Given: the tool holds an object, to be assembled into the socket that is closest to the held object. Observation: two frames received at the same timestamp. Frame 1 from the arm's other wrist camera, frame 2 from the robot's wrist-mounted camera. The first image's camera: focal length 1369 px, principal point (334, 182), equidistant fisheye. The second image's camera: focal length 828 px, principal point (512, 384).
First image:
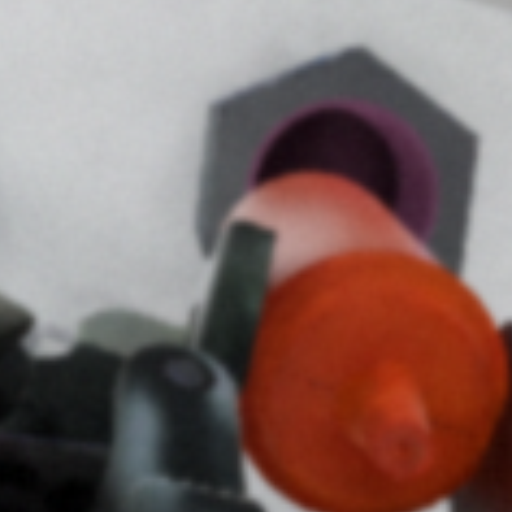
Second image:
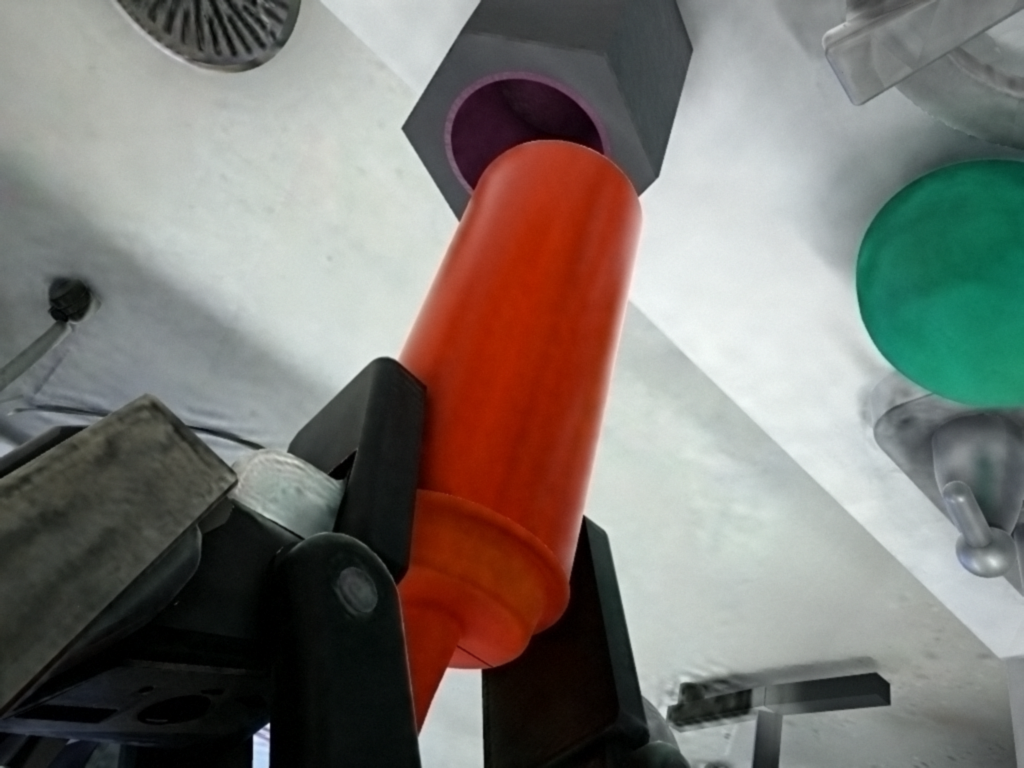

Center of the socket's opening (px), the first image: (343, 196)
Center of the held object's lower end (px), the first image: (308, 265)
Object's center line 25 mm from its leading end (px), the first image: (322, 293)
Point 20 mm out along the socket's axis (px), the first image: (358, 203)
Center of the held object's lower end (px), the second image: (557, 215)
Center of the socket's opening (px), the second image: (526, 153)
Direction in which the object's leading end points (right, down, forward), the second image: [0.22, -0.70, 0.68]
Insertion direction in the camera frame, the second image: [0.27, -0.73, 0.63]
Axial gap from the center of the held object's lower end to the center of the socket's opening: 27.8 mm
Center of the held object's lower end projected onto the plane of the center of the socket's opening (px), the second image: (586, 142)
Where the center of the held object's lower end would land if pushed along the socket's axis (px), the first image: (293, 249)
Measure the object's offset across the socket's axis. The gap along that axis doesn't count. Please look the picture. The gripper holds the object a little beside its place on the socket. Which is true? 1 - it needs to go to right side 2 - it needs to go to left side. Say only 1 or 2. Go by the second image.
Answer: 2
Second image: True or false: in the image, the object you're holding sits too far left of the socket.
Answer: False
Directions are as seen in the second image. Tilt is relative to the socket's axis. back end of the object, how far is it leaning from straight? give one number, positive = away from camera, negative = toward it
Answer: -3°
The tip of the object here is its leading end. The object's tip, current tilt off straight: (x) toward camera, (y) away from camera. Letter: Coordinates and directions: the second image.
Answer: y
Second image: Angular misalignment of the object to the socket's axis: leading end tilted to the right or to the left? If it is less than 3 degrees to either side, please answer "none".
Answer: none
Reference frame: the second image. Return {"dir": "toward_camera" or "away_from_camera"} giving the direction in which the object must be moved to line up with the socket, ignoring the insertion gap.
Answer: {"dir": "away_from_camera"}
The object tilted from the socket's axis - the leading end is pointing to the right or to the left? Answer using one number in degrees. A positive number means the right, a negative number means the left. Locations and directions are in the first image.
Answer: 1
